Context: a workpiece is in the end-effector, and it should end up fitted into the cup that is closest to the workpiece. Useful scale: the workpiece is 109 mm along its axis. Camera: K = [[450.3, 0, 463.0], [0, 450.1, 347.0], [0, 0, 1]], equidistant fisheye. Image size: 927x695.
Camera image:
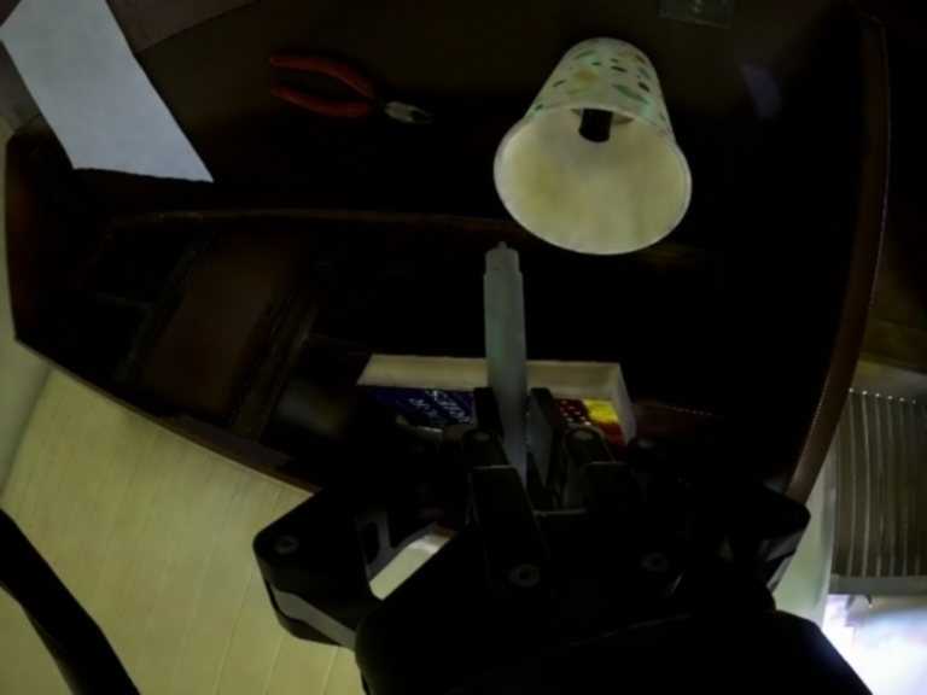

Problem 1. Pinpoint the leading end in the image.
[501, 242]

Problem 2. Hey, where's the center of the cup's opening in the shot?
[591, 188]

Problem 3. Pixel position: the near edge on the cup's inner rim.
[615, 112]

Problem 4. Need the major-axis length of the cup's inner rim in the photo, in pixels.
187

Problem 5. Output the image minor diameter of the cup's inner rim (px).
138

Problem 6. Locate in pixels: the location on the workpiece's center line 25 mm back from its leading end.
[503, 295]

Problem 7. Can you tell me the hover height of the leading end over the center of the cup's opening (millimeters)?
30.8

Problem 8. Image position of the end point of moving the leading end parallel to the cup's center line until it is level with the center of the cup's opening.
[516, 195]

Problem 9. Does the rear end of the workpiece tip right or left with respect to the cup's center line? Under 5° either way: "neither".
Right

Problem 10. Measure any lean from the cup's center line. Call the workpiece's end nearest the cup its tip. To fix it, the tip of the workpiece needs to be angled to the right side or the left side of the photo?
It needs to be angled to the right side.

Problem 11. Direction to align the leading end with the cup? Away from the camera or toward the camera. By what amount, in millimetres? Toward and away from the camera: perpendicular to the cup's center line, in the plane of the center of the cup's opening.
15.9 mm toward

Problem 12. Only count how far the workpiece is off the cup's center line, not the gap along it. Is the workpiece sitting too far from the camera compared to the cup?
Yes

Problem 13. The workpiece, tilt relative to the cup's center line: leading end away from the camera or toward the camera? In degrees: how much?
11.3° toward

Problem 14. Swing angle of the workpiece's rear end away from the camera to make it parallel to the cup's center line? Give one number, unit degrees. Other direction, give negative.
-11.3
